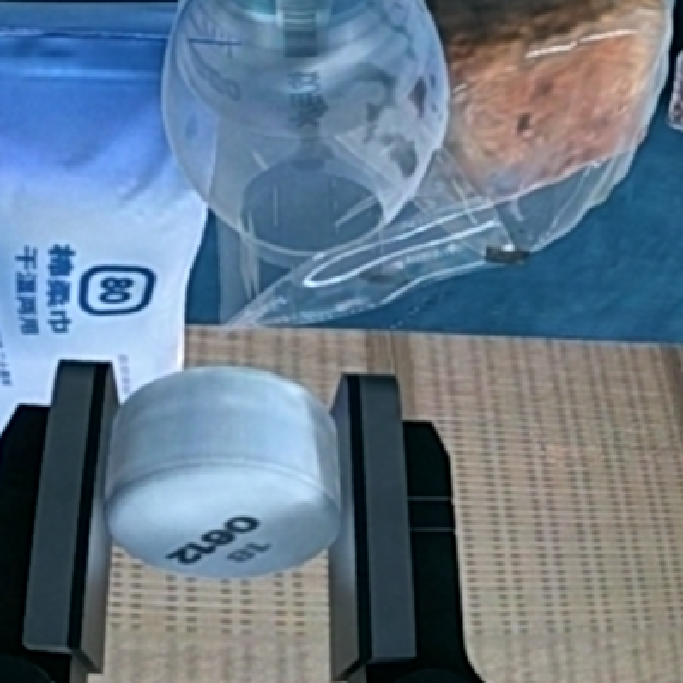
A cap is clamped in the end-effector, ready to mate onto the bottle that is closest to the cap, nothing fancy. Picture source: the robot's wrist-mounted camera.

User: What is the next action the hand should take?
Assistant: Tilt the cap's tail end 7° away from the camera, pivoting on its leading end. Shift the cap 0.0140 m right and 0.0102 m away from the camera. Then guide it straight on.
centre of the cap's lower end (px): (224, 430)
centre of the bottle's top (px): (314, 279)
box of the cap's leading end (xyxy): [113, 360, 335, 486]
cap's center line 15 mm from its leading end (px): (221, 527)
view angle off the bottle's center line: 52°
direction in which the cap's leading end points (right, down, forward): [-0.03, -0.80, 0.60]
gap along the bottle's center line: 0.0335 m
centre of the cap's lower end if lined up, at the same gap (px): (323, 460)
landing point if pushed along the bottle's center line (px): (227, 241)
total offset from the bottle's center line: 0.0173 m
